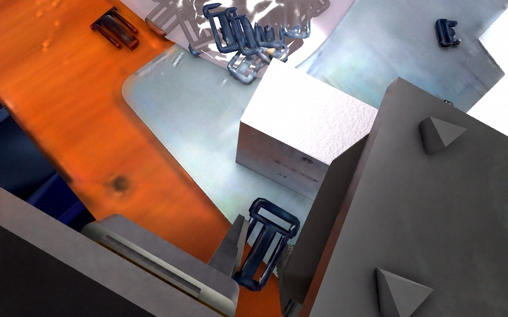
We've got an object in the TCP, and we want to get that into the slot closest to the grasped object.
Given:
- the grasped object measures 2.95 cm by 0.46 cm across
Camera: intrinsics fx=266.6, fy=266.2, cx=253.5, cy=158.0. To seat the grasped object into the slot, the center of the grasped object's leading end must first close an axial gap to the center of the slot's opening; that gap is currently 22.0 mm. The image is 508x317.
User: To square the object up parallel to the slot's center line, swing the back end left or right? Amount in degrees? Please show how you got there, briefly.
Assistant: Leading end at [280, 207]
30 mm back along its center line: [253, 259]
If it were straight, that would be at [256, 261]
The difference has a component of 3.2 px left
At about 1.98 px/mm, that's 3.2 / 1.98 = 1.6 mm
Its back end leans asin(1.6 / 30) = 3° that way, so its leading end points right
So: right, 3°
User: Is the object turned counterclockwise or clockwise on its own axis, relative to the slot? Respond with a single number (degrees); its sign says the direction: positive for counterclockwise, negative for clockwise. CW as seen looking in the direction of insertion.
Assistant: -11
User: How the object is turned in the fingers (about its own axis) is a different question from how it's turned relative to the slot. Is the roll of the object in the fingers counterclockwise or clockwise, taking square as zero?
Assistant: clockwise
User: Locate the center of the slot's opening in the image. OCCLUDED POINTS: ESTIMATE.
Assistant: [292, 169]
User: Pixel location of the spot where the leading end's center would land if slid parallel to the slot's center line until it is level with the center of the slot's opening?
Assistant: [297, 171]
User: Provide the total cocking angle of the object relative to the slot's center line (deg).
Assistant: 3°
